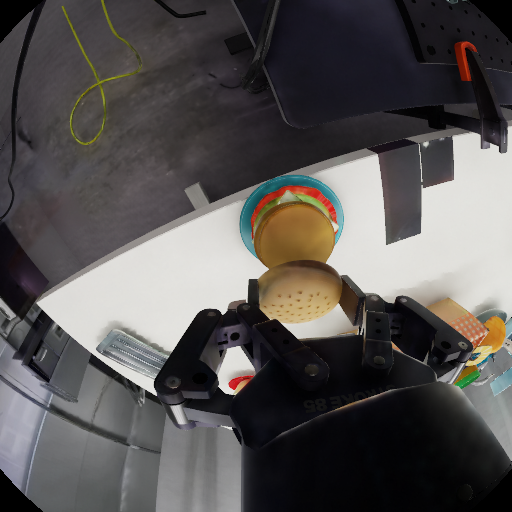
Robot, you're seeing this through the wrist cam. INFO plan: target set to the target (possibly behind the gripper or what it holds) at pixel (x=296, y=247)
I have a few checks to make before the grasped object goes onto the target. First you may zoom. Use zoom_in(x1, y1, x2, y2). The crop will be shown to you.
zoom_in(170, 190, 390, 410)
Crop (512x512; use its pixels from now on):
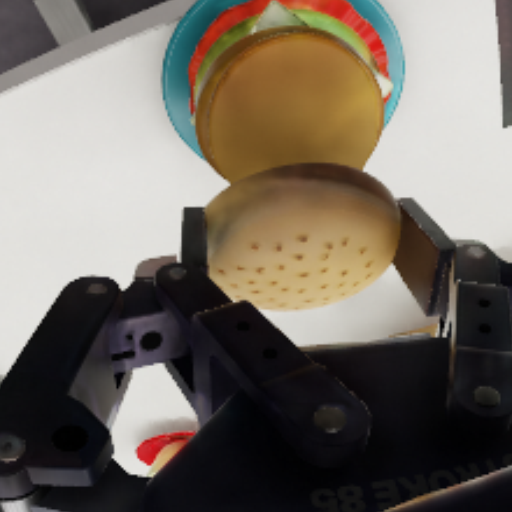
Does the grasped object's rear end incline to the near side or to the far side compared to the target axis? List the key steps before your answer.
If it were straight, the grasped object would be seen about 46° from end-on
It's seen about 56° from end-on
Its rear end leans 56 - 46 = 10° to the far side, so its leading end points to the near side
Answer: far side
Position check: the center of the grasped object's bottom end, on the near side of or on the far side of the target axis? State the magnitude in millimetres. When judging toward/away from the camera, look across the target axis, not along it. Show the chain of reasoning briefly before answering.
Leading end at (296, 229), target at (293, 133)
Gap along the axis ≈ 23.5 mm
Pushed straight on, it lands at (287, 184)
Its miss has a component of 48.0 px to the far side
Scale that way ≈ 2.24 px/mm
Offset = 48.0 / 2.24 = 21.4 mm
Answer: far side, 21.4 mm
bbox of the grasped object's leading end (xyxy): [194, 159, 394, 280]
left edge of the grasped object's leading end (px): (197, 247)
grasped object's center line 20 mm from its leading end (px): (304, 281)
